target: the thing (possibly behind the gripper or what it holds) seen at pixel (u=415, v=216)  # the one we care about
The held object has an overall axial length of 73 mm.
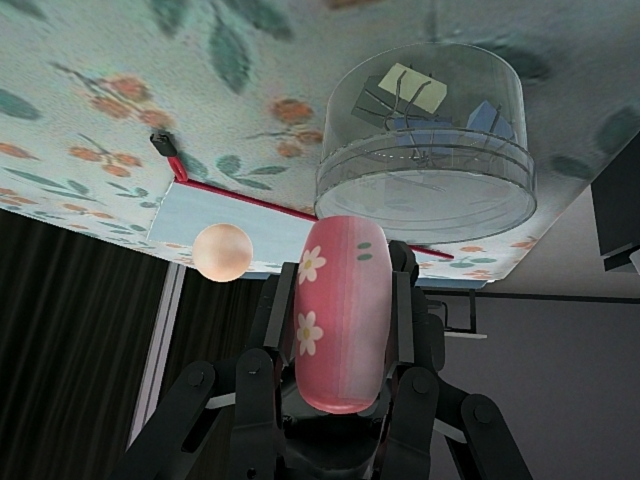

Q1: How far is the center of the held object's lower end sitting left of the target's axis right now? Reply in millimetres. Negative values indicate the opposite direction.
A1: 30.4
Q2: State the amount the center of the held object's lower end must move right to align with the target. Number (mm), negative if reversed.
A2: 30.4
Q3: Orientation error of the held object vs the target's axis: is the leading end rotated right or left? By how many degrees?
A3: Left, 1°
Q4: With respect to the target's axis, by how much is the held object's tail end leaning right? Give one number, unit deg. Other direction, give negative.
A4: 1
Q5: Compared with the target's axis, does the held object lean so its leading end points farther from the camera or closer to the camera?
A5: Farther
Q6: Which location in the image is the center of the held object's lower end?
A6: (346, 233)
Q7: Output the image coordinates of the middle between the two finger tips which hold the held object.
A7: (343, 288)
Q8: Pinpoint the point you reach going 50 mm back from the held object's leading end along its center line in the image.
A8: (340, 346)
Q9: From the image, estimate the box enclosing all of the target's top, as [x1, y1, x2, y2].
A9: [313, 165, 538, 244]
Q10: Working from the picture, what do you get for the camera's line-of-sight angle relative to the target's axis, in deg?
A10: 70°
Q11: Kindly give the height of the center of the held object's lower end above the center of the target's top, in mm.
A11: 10.3 mm
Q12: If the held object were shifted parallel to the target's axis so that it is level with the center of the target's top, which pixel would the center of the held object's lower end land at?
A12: (348, 211)
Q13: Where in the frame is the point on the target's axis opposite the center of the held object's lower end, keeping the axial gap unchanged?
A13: (415, 237)
